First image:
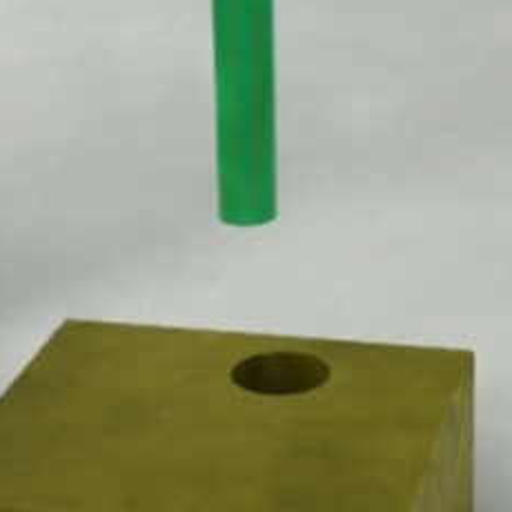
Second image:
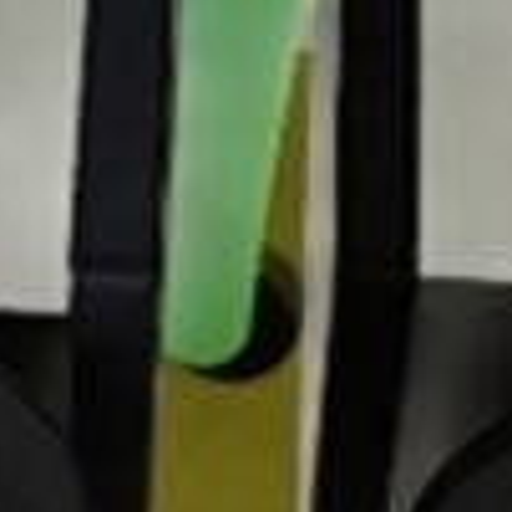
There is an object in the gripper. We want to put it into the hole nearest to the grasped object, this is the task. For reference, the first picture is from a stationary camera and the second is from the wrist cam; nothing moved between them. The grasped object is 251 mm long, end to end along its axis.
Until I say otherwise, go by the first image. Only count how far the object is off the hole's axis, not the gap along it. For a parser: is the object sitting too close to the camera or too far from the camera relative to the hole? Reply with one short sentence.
It is too far from the camera.

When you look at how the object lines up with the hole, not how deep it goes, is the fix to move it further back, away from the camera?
No

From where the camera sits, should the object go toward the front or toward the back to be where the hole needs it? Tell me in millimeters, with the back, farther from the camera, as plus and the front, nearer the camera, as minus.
-3.1 mm

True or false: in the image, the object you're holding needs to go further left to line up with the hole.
False

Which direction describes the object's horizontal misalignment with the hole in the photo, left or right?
Left
